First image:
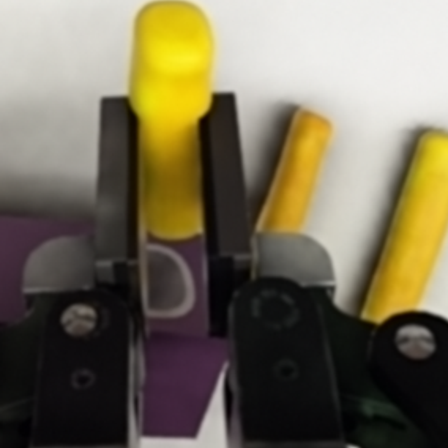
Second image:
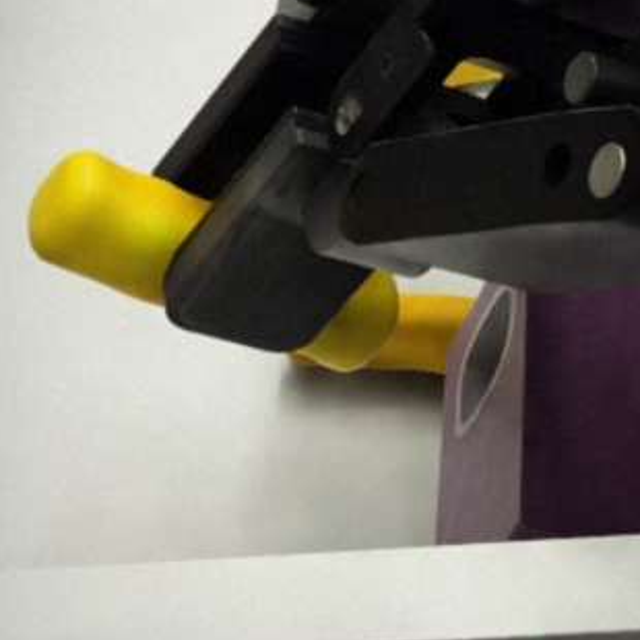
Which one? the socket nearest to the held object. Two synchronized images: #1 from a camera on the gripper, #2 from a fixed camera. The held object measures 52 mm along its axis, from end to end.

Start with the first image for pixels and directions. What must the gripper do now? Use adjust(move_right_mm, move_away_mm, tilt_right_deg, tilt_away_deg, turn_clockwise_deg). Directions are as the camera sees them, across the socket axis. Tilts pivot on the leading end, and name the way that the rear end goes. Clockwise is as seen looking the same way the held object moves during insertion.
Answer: adjust(-1.6, -3.6, 9, 18, 0)
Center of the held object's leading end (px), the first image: (171, 215)
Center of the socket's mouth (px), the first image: (145, 277)
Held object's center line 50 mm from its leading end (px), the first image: (173, 32)
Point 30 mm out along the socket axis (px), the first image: (178, 162)
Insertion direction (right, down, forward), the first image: [-0.20, 0.79, 0.58]
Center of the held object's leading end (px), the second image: (377, 324)
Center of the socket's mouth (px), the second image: (484, 356)
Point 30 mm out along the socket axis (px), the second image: (278, 286)
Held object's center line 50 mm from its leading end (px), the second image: (63, 204)
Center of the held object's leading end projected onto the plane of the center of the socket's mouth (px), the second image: (476, 358)
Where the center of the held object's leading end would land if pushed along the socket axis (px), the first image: (156, 268)
